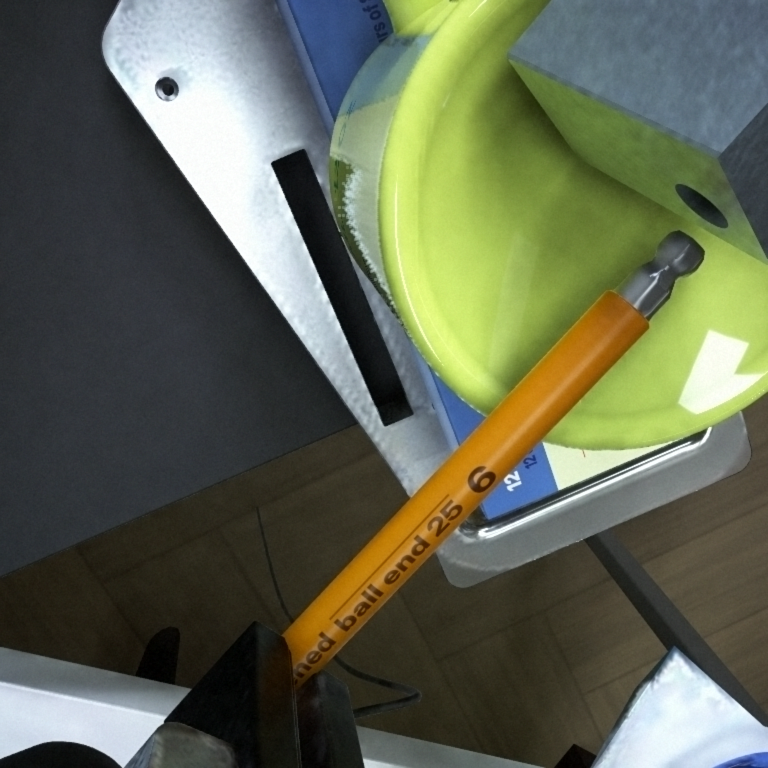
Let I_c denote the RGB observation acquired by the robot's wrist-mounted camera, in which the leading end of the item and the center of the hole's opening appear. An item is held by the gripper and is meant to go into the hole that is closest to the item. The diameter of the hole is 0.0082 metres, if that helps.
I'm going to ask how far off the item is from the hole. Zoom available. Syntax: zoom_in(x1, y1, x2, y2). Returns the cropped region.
zoom_in(518, 150, 768, 400)
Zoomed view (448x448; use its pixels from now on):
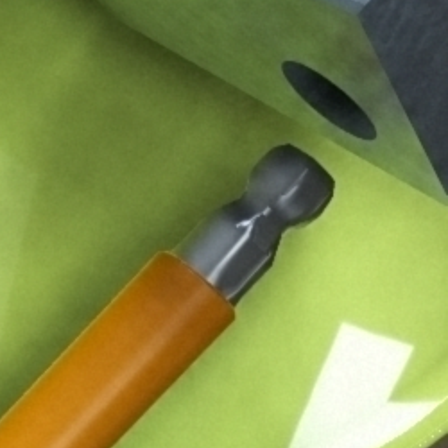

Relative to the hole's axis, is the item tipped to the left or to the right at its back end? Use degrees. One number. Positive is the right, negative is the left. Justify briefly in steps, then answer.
Leading end at (311,164)
20 mm back along its center line: (121,363)
If it were straight, that would be at (124,366)
The difference has a component of 4.1 px to the left
At about 13.33 px/mm, that's 4.1 / 13.33 = 0.3 mm
Its back end leans asin(0.3 / 20) = 1° that way, so its leading end points to the right
Final answer: -1

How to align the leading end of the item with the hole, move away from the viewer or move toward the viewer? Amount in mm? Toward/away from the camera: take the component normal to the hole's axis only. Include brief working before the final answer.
Leading end at (311,164), hole at (328,100)
Gap along the axis ≈ 2.4 mm
Pushed straight in, it lands at (335,139)
Its miss has a component of 25.7 px away from the viewer
Scale that way ≈ 3.71 px/mm
Offset = 25.7 / 3.71 = 6.9 mm
Final answer: toward, 6.9 mm

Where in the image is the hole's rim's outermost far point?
(318,112)

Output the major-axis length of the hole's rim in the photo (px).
119 px

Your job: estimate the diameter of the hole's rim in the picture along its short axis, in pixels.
32 px

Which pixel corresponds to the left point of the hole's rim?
(282,63)

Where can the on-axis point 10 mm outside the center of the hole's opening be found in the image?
(226,211)

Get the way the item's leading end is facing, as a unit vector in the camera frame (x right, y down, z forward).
[0.67, -0.73, -0.15]

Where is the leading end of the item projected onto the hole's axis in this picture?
(303,128)
